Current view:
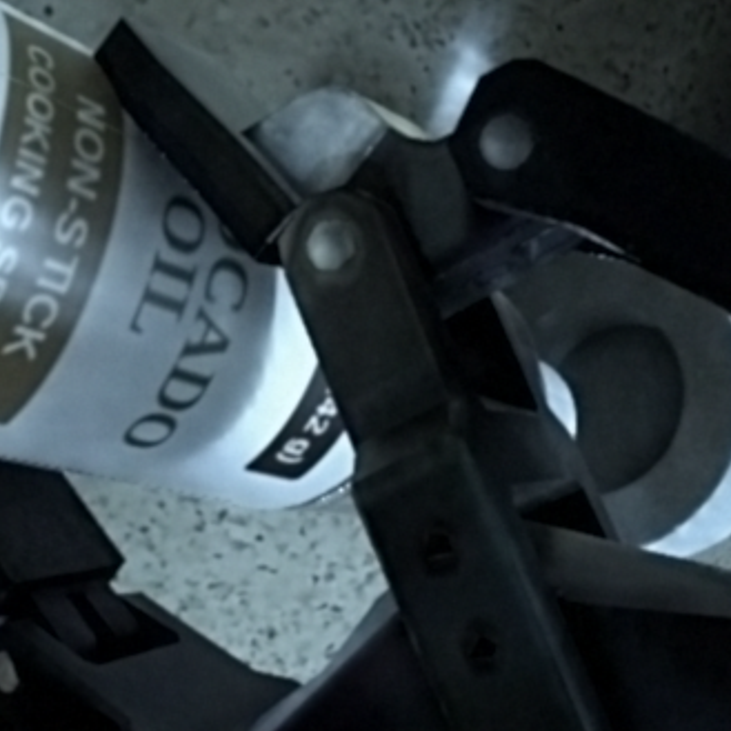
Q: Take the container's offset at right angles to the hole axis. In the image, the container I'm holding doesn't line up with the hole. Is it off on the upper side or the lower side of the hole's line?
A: lower

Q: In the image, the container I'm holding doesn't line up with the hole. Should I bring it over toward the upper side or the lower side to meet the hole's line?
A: upper

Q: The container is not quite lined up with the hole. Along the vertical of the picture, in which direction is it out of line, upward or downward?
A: Downward

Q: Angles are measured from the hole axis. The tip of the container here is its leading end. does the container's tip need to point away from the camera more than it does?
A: yes

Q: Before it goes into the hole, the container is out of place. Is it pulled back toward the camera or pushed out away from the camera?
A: Pushed out

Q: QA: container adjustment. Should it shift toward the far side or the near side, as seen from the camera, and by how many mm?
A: Near side, 11.9 mm

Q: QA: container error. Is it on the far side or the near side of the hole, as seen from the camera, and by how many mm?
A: Far side, 11.9 mm
